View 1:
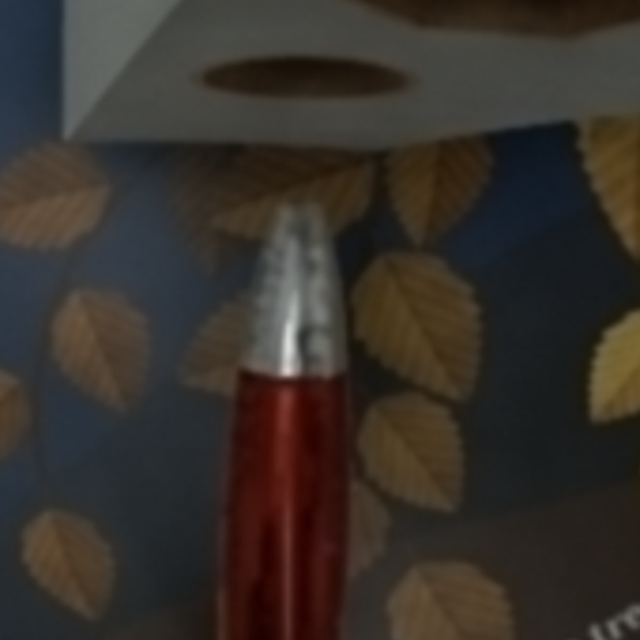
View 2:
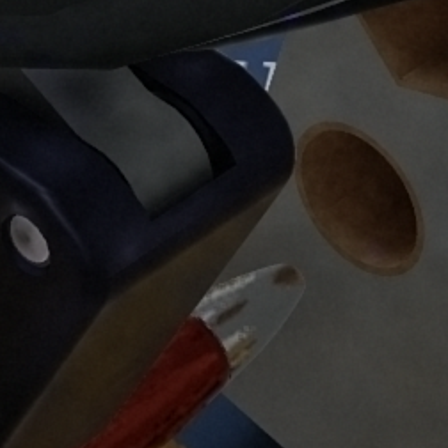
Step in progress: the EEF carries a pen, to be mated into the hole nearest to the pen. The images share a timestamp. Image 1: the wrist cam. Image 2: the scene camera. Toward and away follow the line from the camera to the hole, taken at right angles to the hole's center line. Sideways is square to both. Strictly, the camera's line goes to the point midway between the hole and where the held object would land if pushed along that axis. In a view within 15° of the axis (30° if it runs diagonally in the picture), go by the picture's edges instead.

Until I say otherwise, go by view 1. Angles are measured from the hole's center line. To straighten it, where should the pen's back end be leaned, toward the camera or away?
It should be leaned toward the camera.

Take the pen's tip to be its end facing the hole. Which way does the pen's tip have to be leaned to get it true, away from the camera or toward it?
Away

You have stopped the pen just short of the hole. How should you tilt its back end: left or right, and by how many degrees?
Right, 2°

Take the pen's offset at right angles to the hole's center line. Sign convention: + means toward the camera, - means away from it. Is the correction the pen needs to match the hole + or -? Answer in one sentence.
The correction is +.

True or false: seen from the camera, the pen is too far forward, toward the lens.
False
